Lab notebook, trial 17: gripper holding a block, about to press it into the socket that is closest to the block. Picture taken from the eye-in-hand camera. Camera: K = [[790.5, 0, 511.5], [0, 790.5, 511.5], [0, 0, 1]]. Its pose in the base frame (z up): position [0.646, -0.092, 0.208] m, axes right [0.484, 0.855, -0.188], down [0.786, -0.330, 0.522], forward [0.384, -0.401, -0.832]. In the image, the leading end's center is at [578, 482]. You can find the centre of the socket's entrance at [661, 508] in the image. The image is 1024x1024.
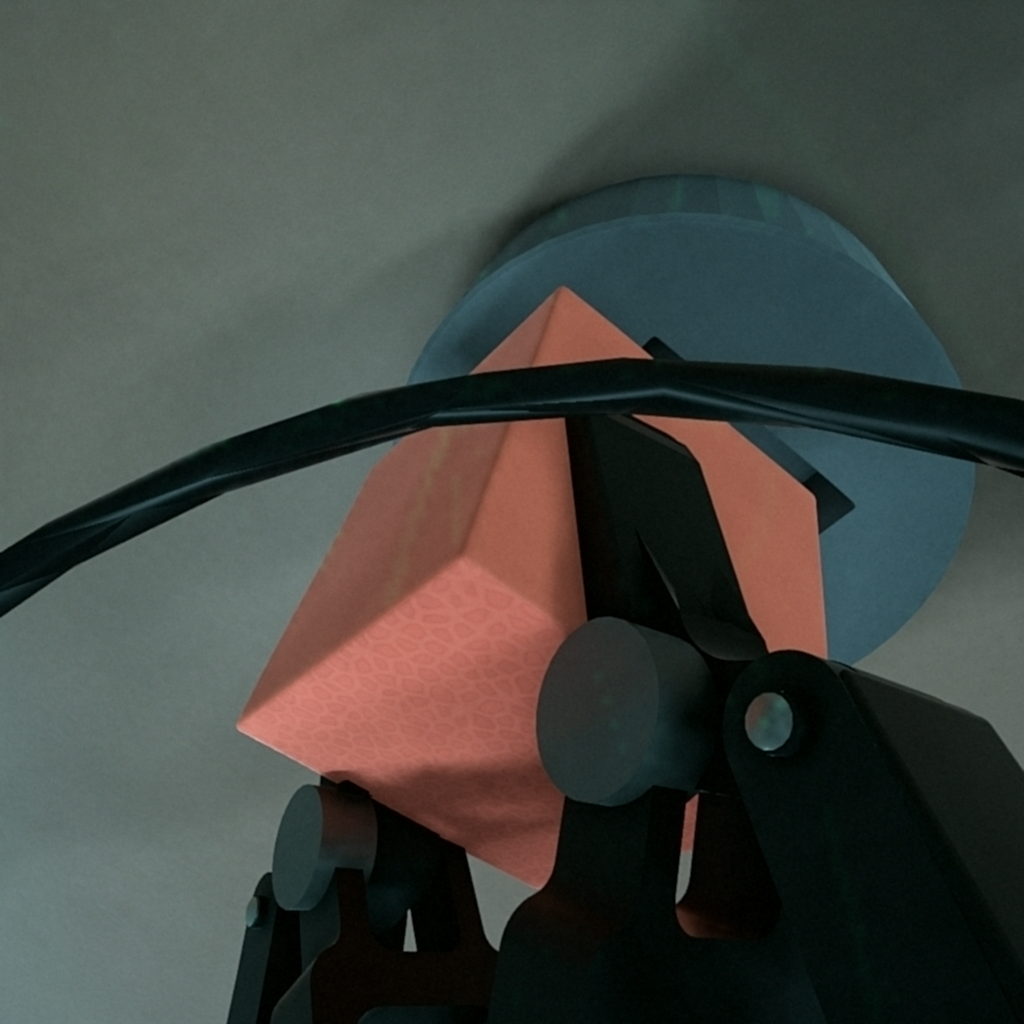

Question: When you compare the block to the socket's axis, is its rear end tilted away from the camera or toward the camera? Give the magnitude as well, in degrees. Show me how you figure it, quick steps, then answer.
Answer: Leading end at [578, 482]
50 mm back along its center line: [525, 708]
If it were straight, that would be at [535, 660]
The difference has a component of 54.4 px away from the camera
At about 5.11 px/mm, that's 54.4 / 5.11 = 10.6 mm
Its rear end leans asin(10.6 / 50) = 12° that way, so its leading end points toward the camera
Answer: Away, 12°

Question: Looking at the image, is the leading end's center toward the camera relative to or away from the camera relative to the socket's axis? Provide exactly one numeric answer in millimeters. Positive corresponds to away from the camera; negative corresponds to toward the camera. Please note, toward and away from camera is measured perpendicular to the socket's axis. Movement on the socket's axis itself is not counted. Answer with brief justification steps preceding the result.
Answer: Leading end at [578, 482], socket at [661, 508]
Gap along the axis ≈ 32.3 mm
Pushed straight in, it lands at [595, 411]
Its miss has a component of 87.2 px toward the camera
Scale that way ≈ 3.84 px/mm
Offset = 87.2 / 3.84 = 22.7 mm
Answer: -22.7

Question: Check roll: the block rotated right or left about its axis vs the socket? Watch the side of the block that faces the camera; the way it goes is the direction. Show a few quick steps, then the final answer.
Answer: Across its leading end, its midline runs from [453, 385] to [688, 568]
Matched to the socket, that would run from [448, 390] to [695, 564]
So it's rolled about 3° right
Answer: Right

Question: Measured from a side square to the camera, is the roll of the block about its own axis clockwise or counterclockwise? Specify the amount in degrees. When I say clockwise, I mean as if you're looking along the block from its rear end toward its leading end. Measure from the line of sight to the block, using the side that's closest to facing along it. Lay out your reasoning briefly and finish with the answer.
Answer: Across its leading end, its midline runs from [453, 385] to [688, 568]
Square to the camera, that would run from [425, 447] to [736, 518]
So it's rolled about 32° clockwise
Answer: Clockwise, 32°

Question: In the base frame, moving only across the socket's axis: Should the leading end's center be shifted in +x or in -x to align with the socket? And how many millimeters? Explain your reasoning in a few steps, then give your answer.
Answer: Move right ≈ 17.8 mm, along [0.53, 0.85, 0.00]
Move away from the camera ≈ 22.7 mm, along [0.85, -0.53, 0.00]
x: 17.8 × 0.53 + 22.7 × 0.85 = 28.7 mm
Answer: +x, 28.7 mm

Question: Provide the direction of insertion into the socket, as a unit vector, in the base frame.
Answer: [0.00, 0.00, -1.00]

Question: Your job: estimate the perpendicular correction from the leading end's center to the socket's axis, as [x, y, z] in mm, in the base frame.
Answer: [28.7, 3.1, 0.0]

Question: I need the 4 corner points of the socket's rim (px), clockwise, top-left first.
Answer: [656, 330], [858, 505], [665, 648], [483, 510]

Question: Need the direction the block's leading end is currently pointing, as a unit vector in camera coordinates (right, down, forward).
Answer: [0.21, -0.69, 0.69]

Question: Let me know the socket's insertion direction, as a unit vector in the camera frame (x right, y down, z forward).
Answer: [0.19, -0.52, 0.83]

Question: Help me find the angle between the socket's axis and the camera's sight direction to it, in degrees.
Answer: 31°

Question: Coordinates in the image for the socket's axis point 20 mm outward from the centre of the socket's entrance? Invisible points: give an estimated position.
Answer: [658, 556]

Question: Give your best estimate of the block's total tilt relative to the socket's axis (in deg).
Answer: 12°
